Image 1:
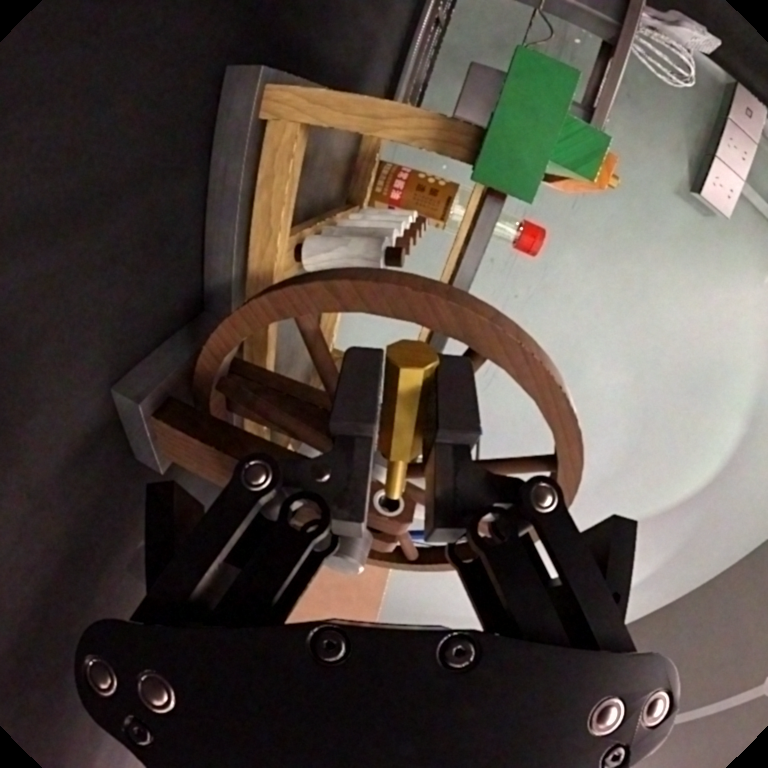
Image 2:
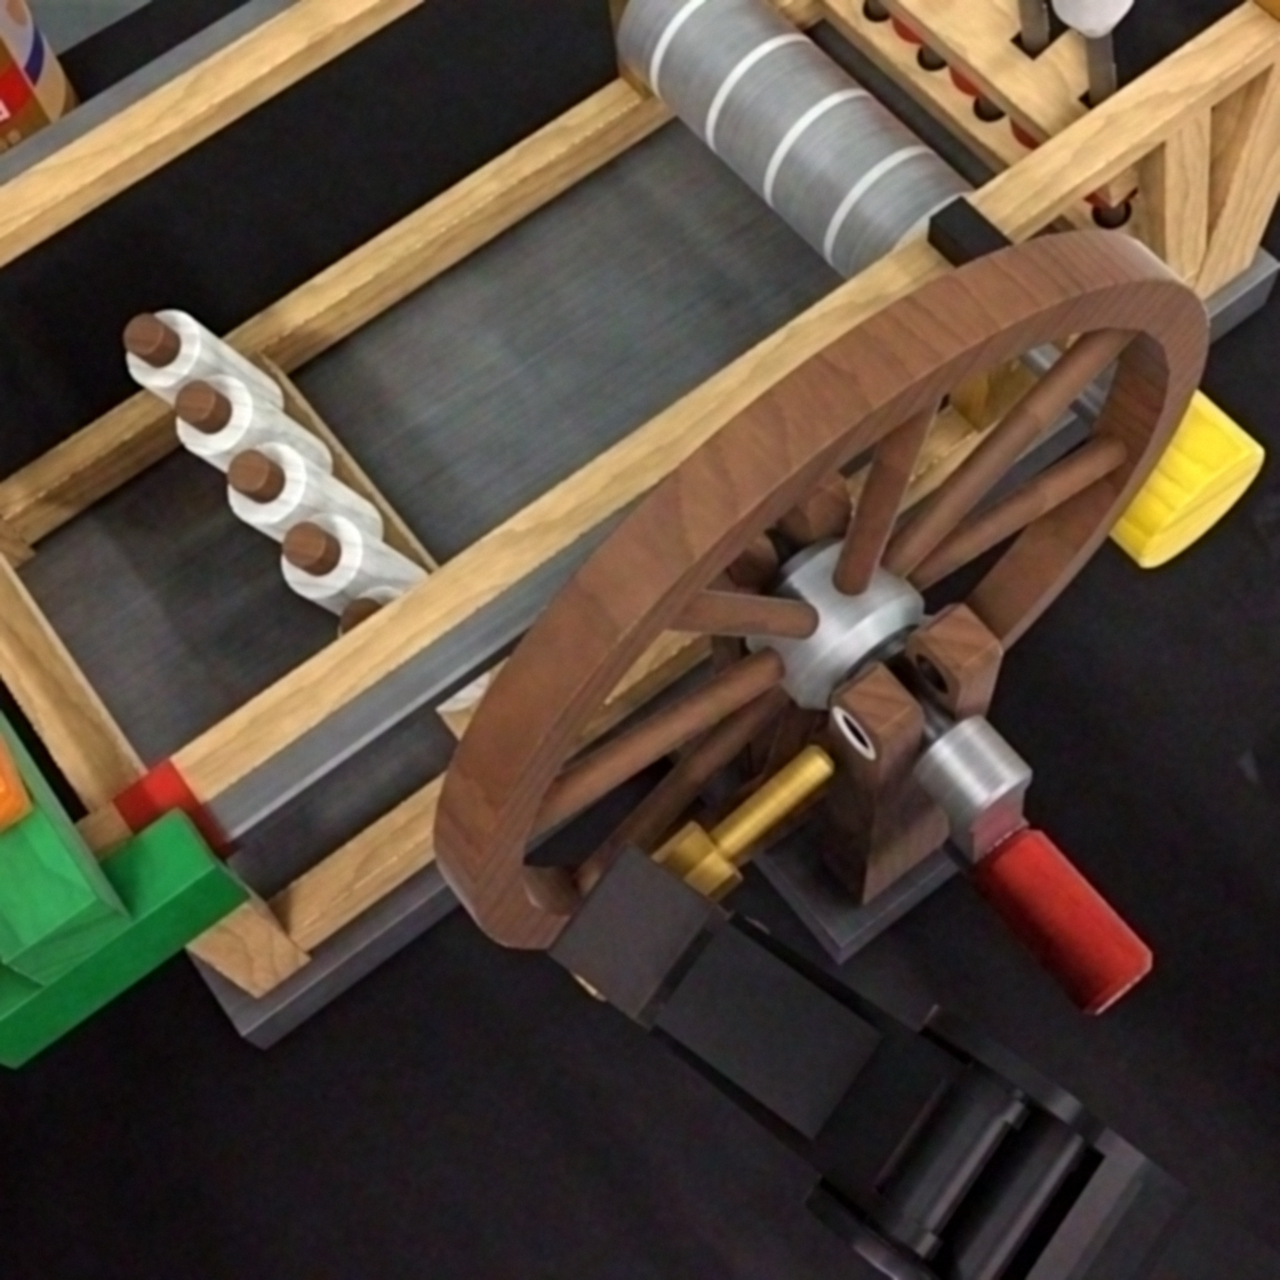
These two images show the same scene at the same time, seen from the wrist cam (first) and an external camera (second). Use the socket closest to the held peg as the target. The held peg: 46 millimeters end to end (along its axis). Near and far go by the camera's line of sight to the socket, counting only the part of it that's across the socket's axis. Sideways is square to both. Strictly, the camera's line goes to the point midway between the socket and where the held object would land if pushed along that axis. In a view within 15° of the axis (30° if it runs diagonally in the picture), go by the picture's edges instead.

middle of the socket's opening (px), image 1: [388, 502]
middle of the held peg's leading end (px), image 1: [393, 493]
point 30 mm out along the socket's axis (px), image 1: [420, 434]
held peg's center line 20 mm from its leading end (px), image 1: [399, 445]
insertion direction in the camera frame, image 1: [-0.23, 0.75, 0.62]
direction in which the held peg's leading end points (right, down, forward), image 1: [-0.06, 0.78, 0.62]
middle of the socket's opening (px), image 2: [854, 732]
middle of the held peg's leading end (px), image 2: [826, 755]
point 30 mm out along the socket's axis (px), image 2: [685, 863]
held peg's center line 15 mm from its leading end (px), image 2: [745, 825]
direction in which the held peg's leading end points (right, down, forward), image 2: [0.75, -0.66, 0.00]
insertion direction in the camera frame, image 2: [0.79, -0.59, 0.15]
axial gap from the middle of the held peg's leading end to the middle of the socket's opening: 5 mm
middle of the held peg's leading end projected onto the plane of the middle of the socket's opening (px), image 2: [854, 732]
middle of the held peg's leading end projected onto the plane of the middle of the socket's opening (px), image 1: [388, 502]
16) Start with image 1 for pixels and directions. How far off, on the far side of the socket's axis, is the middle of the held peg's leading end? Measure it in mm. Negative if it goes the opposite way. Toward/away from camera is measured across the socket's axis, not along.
0
